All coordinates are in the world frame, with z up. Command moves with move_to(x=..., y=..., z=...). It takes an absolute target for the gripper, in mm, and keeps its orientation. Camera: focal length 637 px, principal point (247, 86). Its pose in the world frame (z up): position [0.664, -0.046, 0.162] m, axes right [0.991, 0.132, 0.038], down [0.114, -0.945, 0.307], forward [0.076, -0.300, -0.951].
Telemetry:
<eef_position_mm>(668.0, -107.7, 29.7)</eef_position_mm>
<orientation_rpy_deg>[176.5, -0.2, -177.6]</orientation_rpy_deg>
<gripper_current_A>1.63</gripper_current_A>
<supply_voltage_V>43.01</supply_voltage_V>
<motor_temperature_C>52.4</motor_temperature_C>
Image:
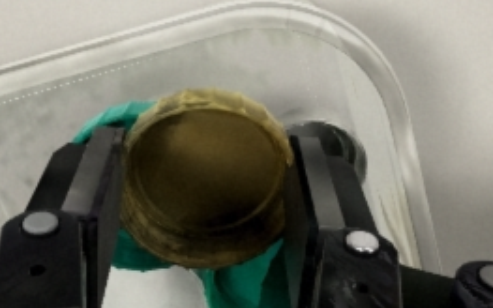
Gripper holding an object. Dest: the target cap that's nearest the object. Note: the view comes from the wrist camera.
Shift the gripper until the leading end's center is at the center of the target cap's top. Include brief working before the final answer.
Now at (668.0, -107.7, 29.7)
Move by (-14.7, -10.2, -1.8)
x: 668.0 - 14.7 = 653.3
y: -107.7 - 10.2 = -117.9
z: 29.7 - 1.8 = 27.9
Final answer: move_to(x=653.3, y=-117.9, z=27.9)

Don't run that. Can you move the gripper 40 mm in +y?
move_to(x=668.0, y=-67.7, z=29.7)
